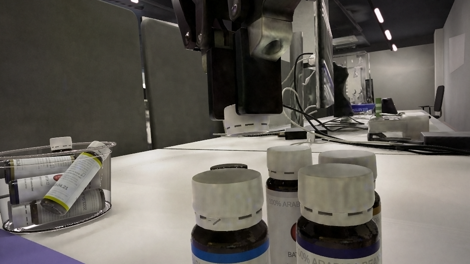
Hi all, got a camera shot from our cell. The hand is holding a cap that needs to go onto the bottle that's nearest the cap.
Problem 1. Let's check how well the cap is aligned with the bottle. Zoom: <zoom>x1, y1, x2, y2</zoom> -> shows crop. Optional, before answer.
<zoom>170, 70, 310, 210</zoom>
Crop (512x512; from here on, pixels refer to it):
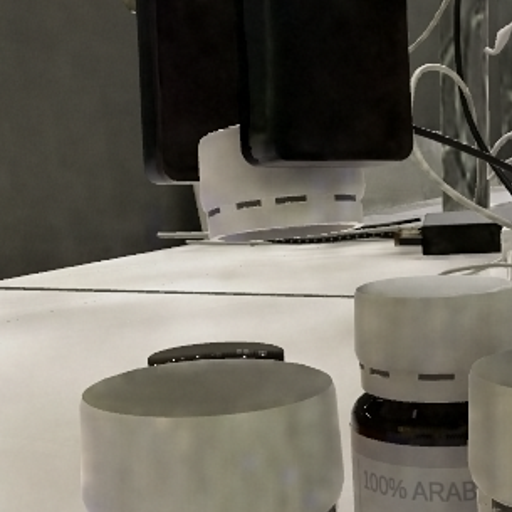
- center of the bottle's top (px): [216, 354]
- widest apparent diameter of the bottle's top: 137 px
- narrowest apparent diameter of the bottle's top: 26 px
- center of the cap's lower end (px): [286, 233]
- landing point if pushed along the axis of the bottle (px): [292, 348]
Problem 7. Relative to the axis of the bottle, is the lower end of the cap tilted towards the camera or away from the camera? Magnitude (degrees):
towards, 9°
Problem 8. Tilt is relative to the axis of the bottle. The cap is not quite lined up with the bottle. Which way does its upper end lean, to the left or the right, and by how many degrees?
To the left, 2°
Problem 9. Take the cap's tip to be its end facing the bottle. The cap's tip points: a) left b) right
b
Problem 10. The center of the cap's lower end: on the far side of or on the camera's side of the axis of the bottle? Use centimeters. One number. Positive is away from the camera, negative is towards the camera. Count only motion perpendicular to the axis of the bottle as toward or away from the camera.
0.1
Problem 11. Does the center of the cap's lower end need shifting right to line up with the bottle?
no
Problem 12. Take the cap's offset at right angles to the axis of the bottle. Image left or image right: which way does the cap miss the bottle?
Image right
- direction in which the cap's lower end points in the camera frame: [0.09, 0.99, -0.09]
